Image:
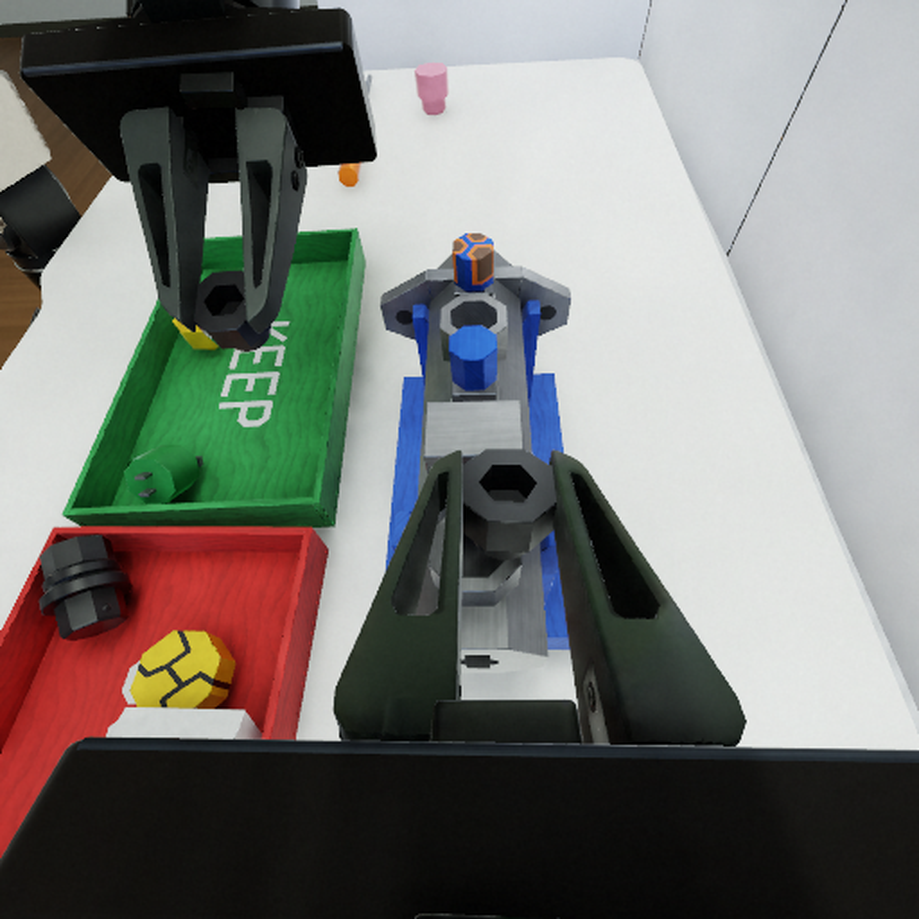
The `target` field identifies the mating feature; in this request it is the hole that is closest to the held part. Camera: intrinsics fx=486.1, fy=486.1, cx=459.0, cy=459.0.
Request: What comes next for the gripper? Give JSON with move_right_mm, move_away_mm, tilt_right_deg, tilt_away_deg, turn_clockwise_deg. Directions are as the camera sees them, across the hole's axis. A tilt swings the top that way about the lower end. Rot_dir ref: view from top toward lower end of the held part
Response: {"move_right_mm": -7.9, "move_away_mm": -1.5, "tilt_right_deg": -2, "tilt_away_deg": -15, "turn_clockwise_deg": 0}
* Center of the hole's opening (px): (474, 546)
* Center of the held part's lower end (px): (503, 535)
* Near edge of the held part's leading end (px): (504, 560)
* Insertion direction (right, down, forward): [0.05, 0.53, 0.85]
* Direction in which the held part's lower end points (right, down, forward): [0.00, 0.72, 0.69]
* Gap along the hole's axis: 5.0 mm
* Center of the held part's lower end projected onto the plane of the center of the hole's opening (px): (502, 541)
